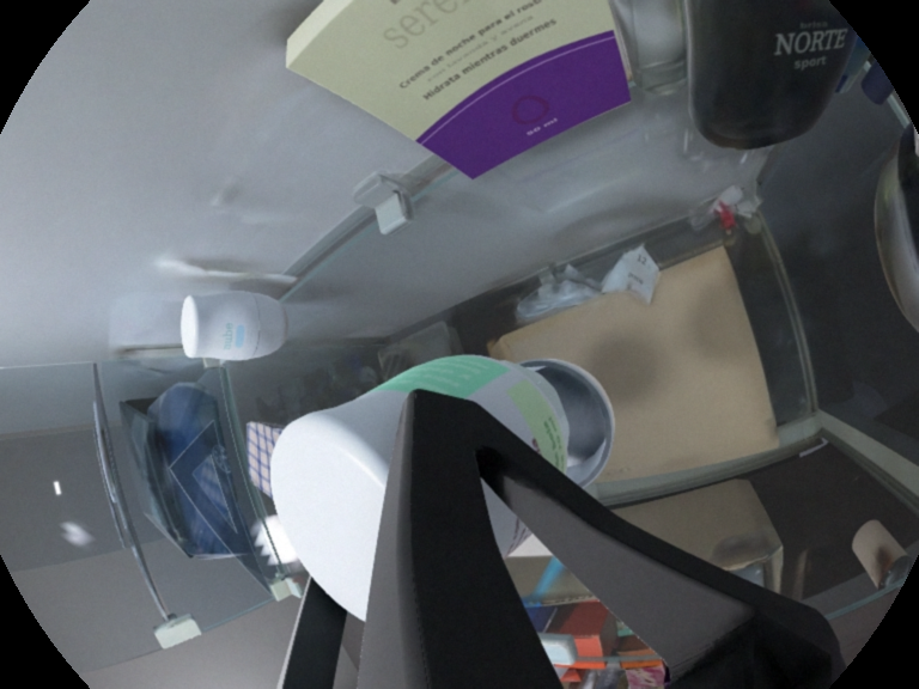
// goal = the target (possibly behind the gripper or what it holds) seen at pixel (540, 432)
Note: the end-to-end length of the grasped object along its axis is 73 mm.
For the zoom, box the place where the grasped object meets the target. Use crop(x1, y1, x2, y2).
crop(180, 140, 640, 600)
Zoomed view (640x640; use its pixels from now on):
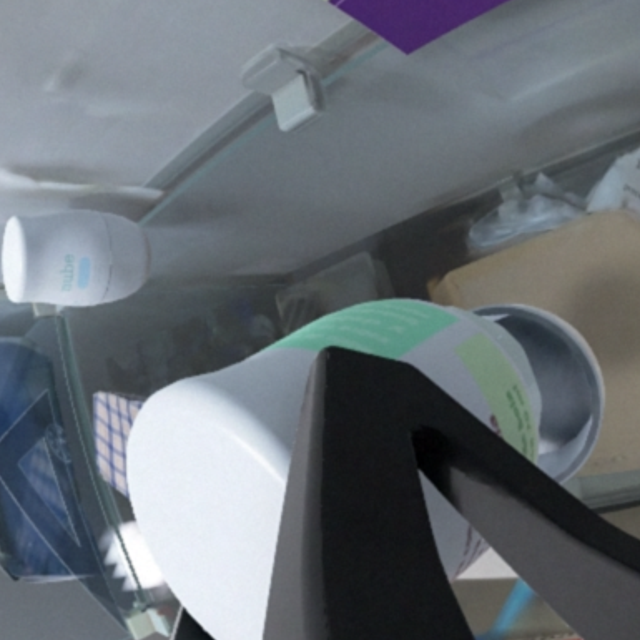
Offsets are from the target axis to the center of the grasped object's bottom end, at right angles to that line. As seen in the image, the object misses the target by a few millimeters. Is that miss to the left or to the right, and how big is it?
To the left, 9 mm
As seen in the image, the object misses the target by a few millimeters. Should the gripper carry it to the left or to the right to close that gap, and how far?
To the right, 9 mm
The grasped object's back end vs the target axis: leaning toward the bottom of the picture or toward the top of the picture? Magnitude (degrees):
Down, 3°
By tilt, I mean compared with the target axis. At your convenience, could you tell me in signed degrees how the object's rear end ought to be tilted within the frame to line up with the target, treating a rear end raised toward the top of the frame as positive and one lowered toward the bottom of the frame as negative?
+3°
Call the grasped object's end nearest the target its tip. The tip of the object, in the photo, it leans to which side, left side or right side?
left
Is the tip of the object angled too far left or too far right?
Too far left
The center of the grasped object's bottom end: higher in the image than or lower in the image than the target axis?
Higher
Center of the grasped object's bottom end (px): (448, 399)
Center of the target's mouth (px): (501, 406)
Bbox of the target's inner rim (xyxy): [420, 315, 591, 488]
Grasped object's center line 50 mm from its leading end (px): (323, 489)
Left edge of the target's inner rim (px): (419, 394)
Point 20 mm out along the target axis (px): (472, 429)
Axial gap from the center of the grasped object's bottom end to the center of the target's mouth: 13 mm
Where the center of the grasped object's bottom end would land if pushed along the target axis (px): (469, 386)
